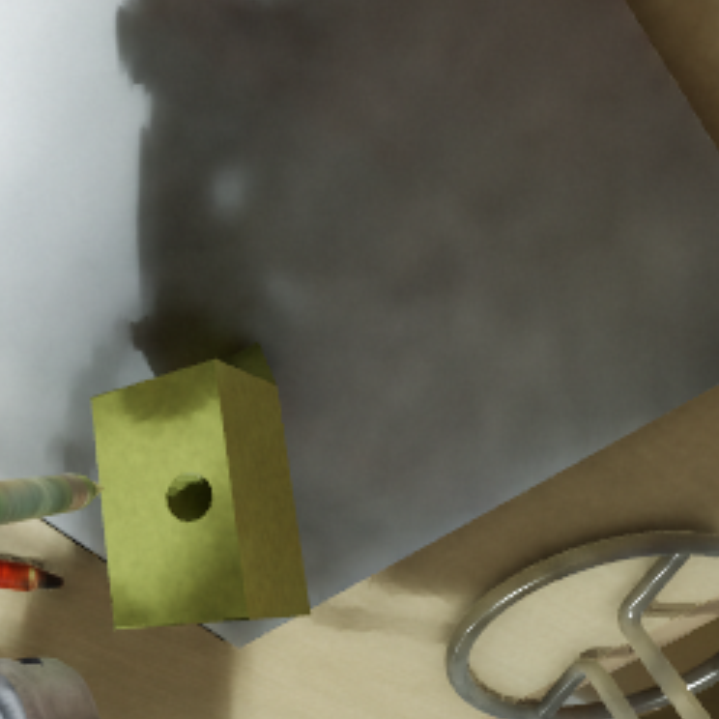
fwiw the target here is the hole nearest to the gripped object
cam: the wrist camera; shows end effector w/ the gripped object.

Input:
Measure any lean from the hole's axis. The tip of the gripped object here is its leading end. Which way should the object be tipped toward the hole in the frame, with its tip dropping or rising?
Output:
dropping

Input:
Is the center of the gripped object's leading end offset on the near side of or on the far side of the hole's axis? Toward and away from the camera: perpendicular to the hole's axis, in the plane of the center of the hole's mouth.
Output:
far side

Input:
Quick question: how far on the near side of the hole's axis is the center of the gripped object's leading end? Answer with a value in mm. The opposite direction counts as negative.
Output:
-5

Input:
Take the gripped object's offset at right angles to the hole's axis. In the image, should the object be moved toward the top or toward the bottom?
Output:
Top

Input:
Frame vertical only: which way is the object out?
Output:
Toward the bottom

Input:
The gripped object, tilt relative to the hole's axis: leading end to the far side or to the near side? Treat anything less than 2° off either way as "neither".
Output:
far side

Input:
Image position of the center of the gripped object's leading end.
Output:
(100, 488)

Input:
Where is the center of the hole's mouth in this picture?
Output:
(188, 496)

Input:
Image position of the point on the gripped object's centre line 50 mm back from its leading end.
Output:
(10, 500)

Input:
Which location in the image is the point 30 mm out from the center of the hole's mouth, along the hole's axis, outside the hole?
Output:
(128, 487)

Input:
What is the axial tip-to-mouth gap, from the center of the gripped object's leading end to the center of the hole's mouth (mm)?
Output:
34 mm

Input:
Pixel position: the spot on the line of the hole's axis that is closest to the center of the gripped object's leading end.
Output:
(119, 485)

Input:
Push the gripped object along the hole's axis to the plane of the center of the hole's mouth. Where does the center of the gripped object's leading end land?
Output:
(171, 499)
